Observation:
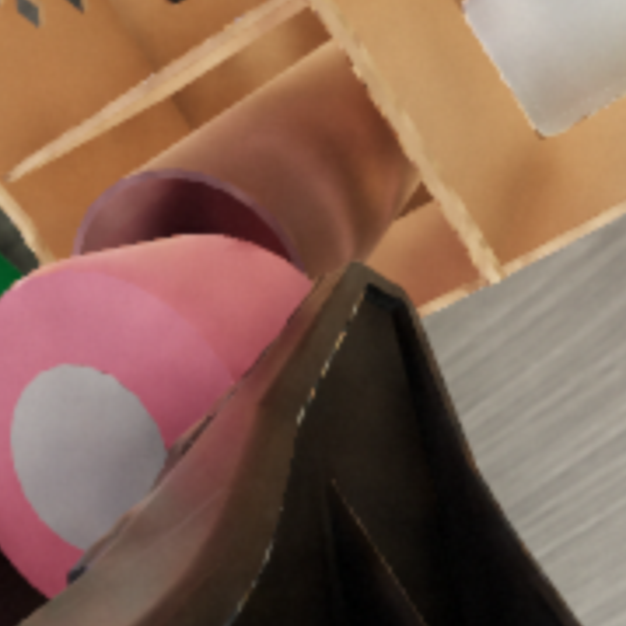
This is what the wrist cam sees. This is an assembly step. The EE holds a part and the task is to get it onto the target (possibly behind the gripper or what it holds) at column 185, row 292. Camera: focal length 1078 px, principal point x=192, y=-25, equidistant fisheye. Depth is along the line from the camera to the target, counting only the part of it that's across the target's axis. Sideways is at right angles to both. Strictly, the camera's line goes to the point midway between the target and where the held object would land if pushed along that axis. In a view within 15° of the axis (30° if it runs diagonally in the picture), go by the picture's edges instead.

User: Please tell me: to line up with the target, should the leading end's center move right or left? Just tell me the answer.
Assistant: left

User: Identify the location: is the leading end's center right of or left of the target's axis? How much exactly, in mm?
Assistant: right, 14 mm

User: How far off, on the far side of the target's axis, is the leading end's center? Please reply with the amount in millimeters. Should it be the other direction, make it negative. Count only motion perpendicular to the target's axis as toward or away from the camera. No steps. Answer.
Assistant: -12

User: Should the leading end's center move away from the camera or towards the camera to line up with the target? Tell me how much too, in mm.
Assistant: away, 12 mm

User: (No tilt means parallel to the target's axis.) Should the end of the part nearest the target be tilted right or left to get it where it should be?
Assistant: left

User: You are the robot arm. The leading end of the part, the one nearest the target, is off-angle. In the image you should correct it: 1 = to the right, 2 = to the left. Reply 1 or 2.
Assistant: 2

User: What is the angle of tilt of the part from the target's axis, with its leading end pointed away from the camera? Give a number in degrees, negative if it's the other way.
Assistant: +3

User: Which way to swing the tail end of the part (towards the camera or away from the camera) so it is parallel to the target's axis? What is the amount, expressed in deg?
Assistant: away, 3 degrees
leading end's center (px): x=212, y=406
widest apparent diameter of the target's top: 261 px
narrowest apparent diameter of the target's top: 217 px
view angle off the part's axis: 36 degrees
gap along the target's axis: 33 mm
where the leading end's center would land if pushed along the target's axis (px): x=295, y=303
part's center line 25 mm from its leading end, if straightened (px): x=122, y=514
